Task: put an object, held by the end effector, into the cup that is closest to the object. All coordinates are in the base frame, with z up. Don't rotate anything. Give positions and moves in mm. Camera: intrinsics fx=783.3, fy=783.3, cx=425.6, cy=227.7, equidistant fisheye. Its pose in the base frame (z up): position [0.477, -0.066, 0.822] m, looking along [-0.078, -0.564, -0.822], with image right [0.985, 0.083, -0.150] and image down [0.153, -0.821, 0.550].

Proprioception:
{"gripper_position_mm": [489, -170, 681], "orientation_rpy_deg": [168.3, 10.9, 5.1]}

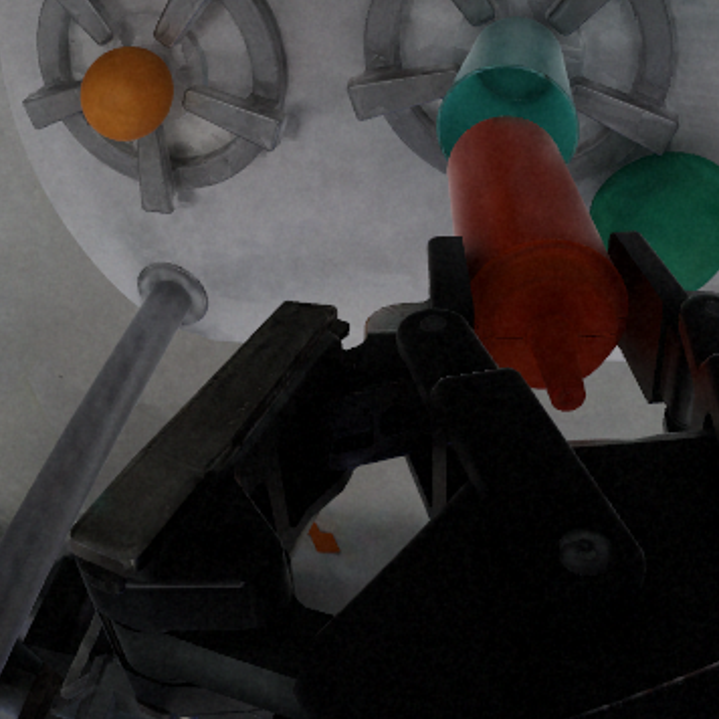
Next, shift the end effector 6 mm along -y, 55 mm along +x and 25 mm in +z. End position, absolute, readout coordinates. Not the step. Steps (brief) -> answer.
Now at [489, -170, 681]
Move by [55, -6, 25]
x: 489 + 55 = 544
y: -170 - 6 = -176
z: 681 + 25 = 706
=> [544, -176, 706]
